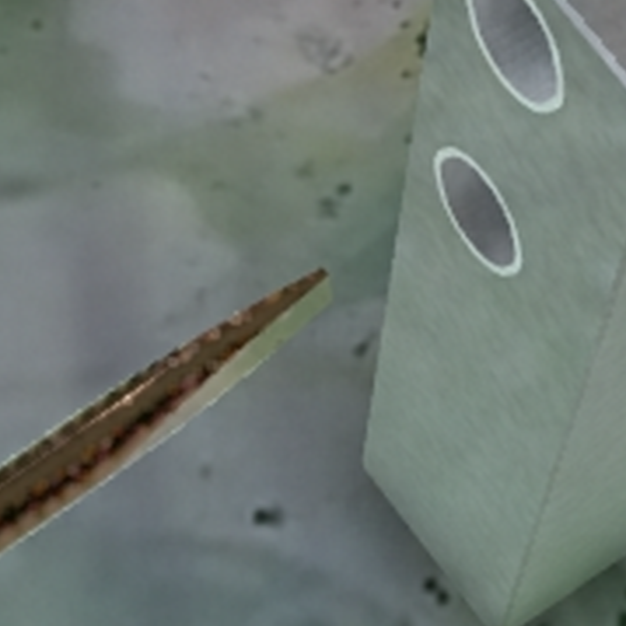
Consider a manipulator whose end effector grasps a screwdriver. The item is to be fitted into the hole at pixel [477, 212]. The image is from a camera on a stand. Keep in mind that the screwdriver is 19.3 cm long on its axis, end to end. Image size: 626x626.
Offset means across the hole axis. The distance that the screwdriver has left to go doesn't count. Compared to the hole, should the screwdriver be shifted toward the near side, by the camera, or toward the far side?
Toward the far side, 9.1 mm.
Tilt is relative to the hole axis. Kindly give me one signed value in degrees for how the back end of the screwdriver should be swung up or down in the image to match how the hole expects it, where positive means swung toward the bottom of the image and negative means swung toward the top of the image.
-3°
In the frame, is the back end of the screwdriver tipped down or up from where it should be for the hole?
down
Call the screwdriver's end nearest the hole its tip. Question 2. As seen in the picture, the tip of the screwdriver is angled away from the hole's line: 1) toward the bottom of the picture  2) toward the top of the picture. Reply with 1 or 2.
2
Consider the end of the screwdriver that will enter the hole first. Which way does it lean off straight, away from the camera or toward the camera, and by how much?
Toward the camera, 6°
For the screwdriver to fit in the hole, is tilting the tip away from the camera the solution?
Yes
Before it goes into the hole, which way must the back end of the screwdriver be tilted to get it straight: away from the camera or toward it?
The back end must be tilted 6° toward the camera.
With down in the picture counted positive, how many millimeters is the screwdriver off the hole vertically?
-1.3 mm
